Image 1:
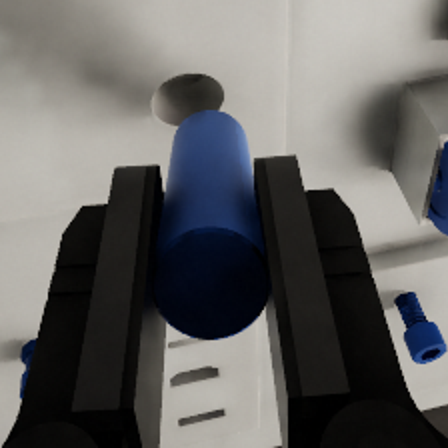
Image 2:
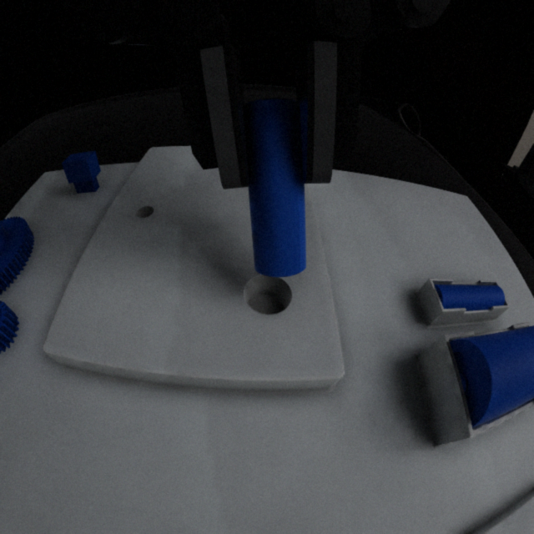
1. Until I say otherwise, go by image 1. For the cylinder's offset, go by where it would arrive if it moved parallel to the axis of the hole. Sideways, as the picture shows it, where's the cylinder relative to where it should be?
Too far right
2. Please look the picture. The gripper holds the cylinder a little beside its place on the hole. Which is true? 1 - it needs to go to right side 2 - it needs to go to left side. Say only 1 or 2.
2
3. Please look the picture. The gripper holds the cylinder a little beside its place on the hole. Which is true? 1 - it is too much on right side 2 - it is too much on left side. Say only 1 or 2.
1
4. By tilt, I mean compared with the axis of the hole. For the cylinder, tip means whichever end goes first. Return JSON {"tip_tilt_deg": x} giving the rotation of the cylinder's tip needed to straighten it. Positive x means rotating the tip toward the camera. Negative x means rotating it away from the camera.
{"tip_tilt_deg": 29}
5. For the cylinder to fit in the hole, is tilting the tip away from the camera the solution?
No
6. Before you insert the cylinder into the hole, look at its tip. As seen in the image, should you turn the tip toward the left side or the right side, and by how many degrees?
The left side, 5 degrees
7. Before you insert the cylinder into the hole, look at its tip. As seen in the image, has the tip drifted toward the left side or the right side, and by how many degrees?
The right side, 5 degrees
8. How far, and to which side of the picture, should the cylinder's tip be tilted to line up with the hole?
5° to the left
